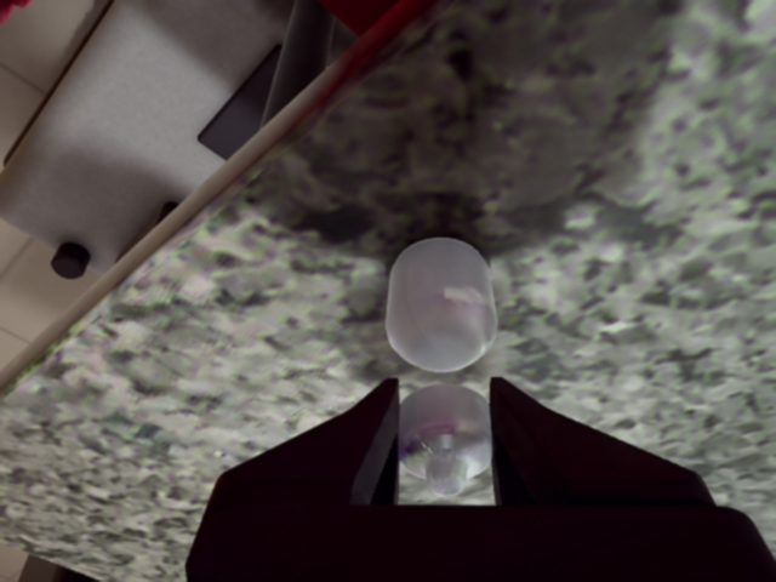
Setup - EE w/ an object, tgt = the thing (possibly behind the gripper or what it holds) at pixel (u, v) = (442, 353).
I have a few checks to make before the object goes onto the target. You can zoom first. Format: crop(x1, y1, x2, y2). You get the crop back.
crop(300, 280, 550, 530)
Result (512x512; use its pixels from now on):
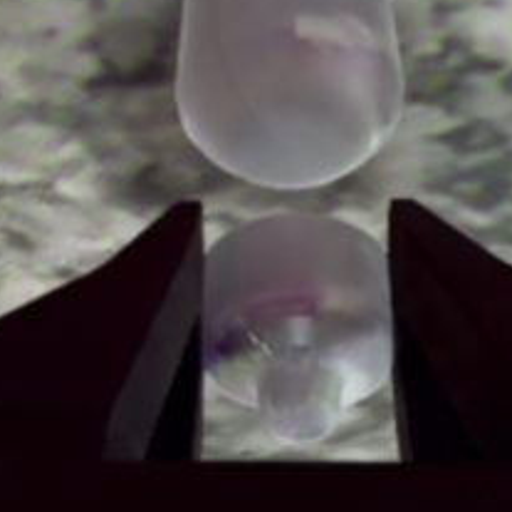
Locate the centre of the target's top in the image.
(291,150)
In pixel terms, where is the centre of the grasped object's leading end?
(295,270)
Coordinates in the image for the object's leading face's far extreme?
(296,326)
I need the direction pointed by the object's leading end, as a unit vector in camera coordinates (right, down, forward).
[0.03, -0.69, 0.72]
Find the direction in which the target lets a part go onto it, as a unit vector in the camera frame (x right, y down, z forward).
[0.03, -0.70, 0.71]
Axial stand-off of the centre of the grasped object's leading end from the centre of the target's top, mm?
17.2 mm
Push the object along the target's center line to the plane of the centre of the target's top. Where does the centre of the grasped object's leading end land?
(291,159)
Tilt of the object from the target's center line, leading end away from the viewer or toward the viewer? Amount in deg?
1° away
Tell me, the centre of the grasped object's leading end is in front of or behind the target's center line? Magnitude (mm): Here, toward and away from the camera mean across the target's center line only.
1.7 mm behind
